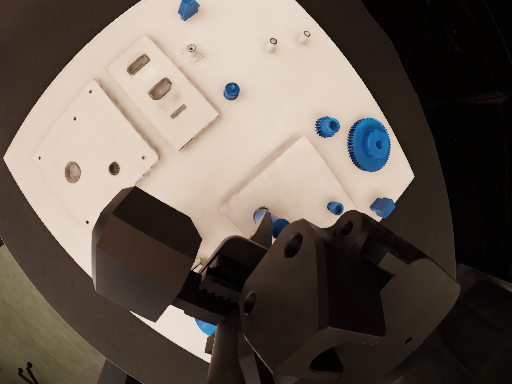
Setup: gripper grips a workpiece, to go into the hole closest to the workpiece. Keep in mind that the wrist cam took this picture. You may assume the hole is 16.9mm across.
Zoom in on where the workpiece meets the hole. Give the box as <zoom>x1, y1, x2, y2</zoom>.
<zoom>210, 170, 310, 270</zoom>
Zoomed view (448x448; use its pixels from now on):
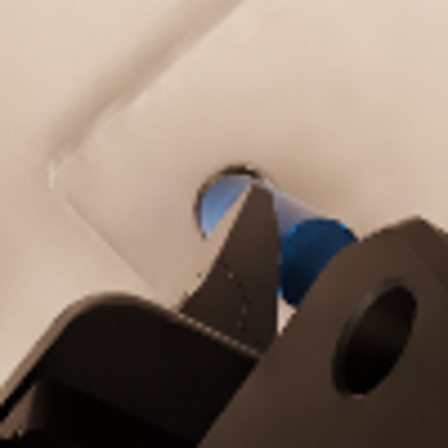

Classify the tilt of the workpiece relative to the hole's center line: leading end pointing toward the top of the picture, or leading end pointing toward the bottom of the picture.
down

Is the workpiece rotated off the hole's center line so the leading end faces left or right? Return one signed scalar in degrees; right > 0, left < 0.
-2
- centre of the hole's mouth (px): [235, 207]
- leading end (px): [236, 212]
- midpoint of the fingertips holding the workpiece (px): [283, 227]
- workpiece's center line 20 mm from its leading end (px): [265, 231]
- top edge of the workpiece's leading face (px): [235, 174]
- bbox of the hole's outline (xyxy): [195, 167, 275, 246]
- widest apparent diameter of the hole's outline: 82 px
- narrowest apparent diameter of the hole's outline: 77 px
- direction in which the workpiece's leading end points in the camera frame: [-0.24, -0.07, 0.97]
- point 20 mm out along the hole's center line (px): [260, 234]

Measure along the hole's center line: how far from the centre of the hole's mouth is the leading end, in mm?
Unclear at this size: roughly 0 to 4 mm. A closer look would settle it.
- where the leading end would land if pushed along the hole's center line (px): [234, 210]
